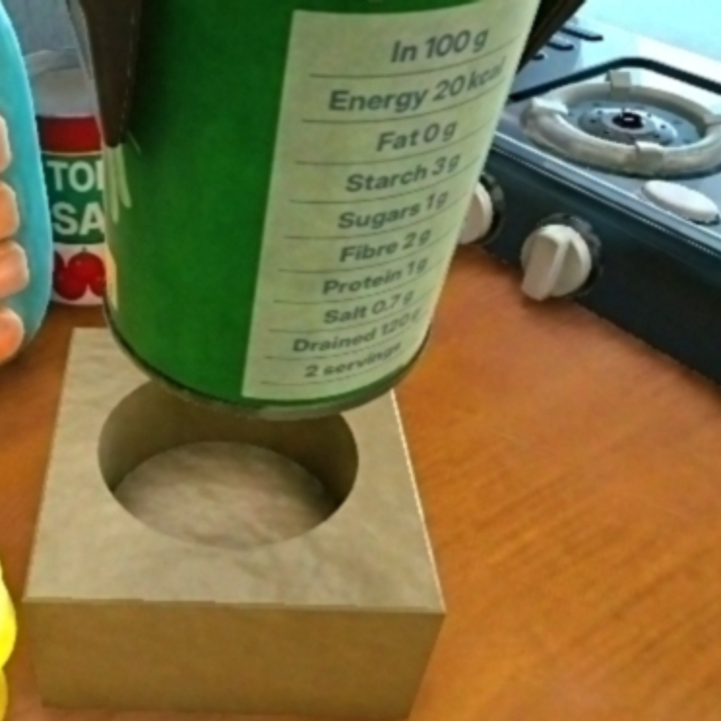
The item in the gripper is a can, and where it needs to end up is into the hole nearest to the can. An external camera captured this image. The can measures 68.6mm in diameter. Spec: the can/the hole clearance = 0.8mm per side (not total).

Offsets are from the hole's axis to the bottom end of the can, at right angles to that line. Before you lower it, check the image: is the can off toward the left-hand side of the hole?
No
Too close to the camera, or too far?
Too close.
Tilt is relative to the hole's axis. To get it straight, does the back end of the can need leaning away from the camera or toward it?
Away from the camera
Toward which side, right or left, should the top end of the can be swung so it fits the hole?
left
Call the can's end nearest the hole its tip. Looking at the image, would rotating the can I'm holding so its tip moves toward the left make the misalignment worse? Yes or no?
Yes
